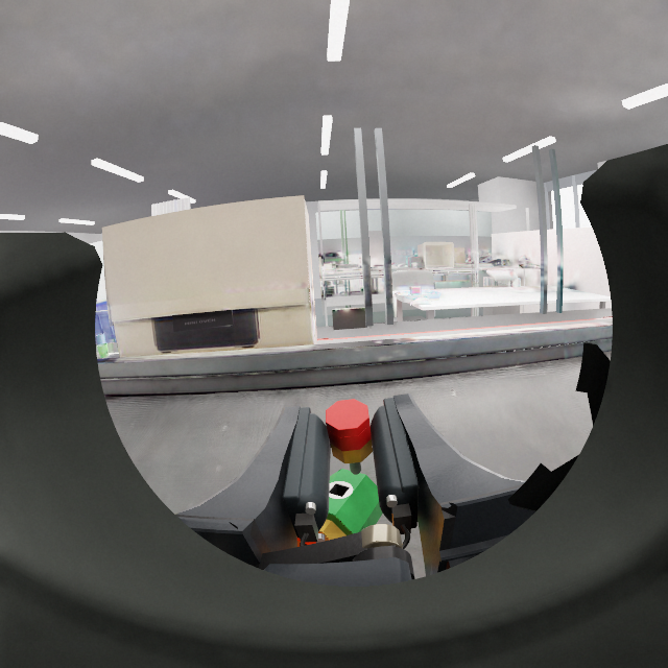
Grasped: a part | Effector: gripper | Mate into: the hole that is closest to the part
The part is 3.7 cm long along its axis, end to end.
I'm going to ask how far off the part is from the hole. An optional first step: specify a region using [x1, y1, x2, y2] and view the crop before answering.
[310, 380, 430, 500]
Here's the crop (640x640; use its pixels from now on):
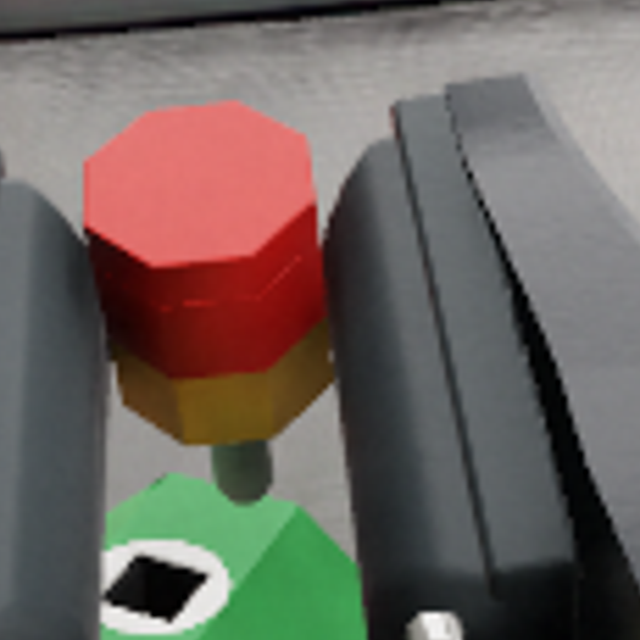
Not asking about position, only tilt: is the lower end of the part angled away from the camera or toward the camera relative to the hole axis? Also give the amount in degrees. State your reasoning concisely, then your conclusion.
If it were straight, the part would be seen about 53° from end-on
It's seen about 36° from end-on
Its back end leans 53 - 36 = 17° toward the camera, so its lower end points away from the camera
So: away, 17°
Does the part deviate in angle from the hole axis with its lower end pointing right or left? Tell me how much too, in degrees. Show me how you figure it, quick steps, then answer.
Lower end at [246, 490]
30 mm back along its center line: [207, 248]
If it were straight, that would be at [233, 175]
The difference has a component of 32.0 px left
At about 13.55 px/mm, that's 32.0 / 13.55 = 2.4 mm
Its back end leans asin(2.4 / 30) = 5° that way, so its lower end points right
So: right, 5°
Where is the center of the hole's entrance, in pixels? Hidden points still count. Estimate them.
[154, 585]
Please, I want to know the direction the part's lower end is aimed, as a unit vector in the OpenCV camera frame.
[0.14, 0.86, 0.50]
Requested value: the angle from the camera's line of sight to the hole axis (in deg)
50°
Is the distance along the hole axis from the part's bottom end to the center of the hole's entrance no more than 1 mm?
no
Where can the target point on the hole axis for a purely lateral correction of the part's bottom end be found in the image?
[148, 496]
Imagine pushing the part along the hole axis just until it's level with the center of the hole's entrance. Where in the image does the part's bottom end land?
[249, 579]
